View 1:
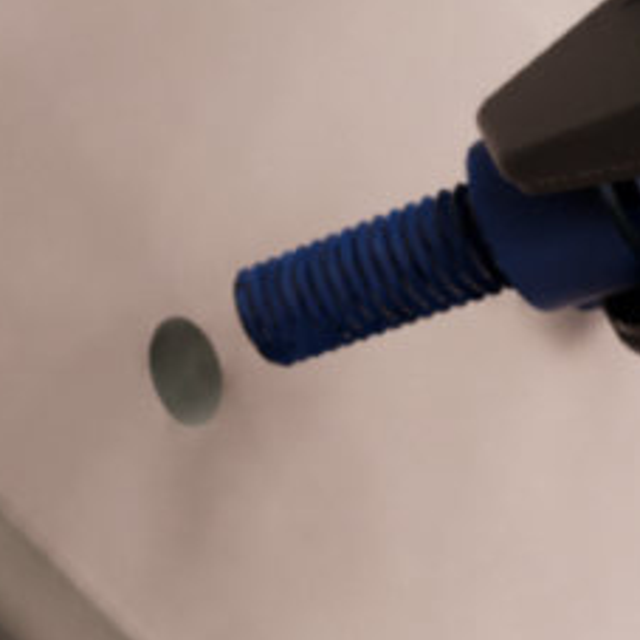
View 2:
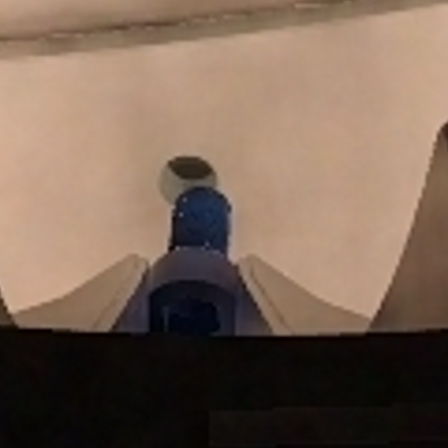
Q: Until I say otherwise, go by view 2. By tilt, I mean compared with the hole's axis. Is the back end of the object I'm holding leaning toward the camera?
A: No.

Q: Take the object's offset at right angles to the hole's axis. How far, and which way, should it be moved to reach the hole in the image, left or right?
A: 2.7 mm left
